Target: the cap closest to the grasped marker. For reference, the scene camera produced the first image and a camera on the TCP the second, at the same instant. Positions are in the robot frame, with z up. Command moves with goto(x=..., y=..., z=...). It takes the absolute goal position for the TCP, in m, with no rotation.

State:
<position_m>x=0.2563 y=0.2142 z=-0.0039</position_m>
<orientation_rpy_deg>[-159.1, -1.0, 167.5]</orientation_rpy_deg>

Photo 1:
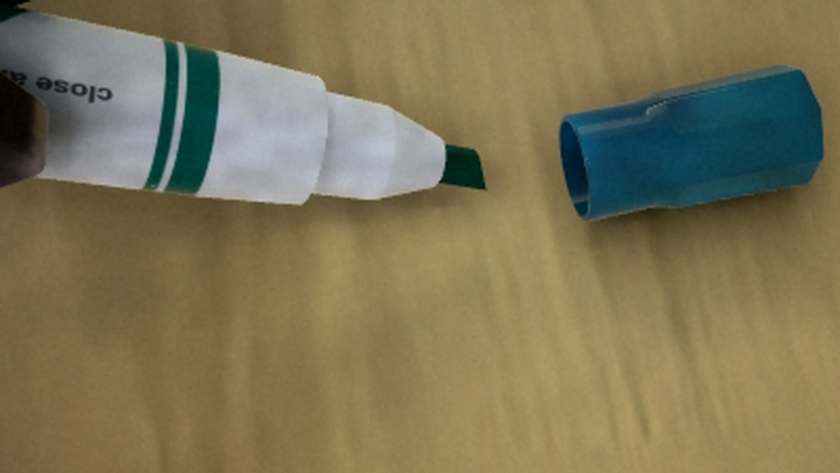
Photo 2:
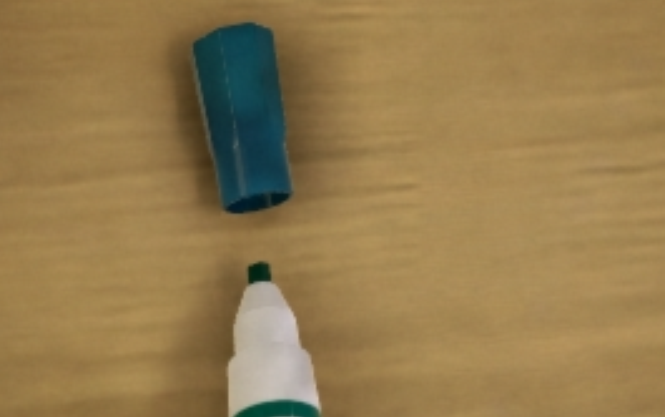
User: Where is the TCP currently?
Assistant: x=0.2563 y=0.2142 z=-0.0039
